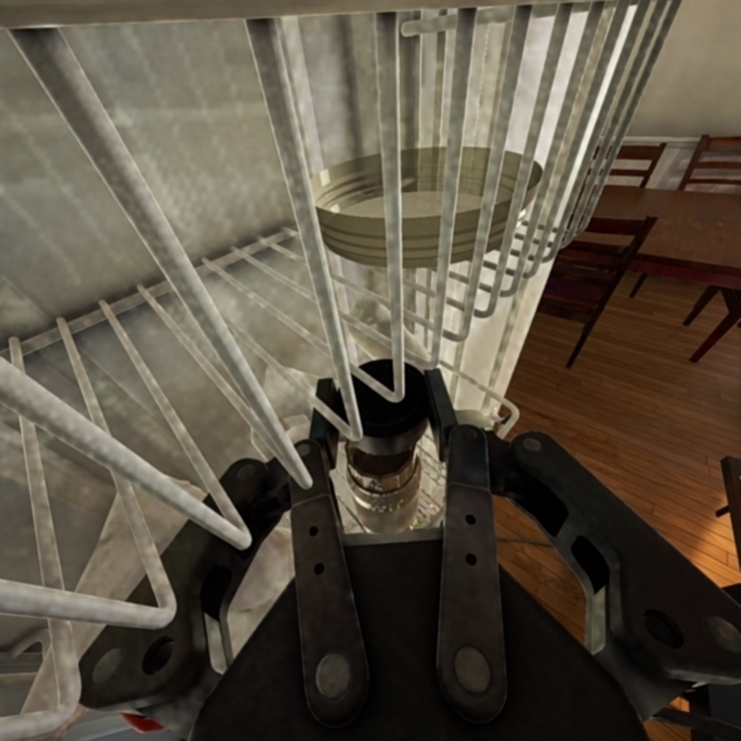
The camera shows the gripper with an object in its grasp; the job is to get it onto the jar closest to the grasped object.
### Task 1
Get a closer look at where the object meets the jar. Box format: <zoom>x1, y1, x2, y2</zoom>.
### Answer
<zoom>320, 370, 460, 510</zoom>
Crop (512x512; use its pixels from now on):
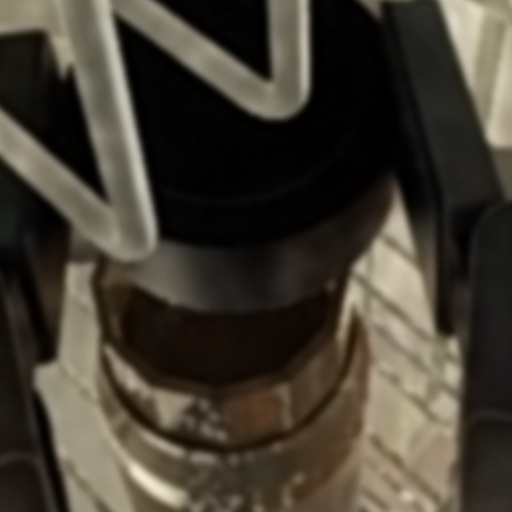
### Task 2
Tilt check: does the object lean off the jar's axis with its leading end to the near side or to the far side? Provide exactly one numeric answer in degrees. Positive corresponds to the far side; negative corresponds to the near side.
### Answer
4
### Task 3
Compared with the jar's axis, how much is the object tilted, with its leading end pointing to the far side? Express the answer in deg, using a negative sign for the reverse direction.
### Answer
4
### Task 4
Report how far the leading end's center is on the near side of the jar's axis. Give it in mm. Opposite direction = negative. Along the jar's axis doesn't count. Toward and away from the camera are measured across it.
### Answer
-5.6
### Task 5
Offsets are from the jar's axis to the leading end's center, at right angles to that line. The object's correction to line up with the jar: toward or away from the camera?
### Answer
Toward
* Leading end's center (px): (237, 163)
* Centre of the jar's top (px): (218, 274)
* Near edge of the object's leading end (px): (260, 313)
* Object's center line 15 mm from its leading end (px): (229, 102)
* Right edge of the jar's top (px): (348, 256)
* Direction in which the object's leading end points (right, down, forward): [0.11, 0.64, 0.76]
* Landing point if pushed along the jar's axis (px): (246, 237)
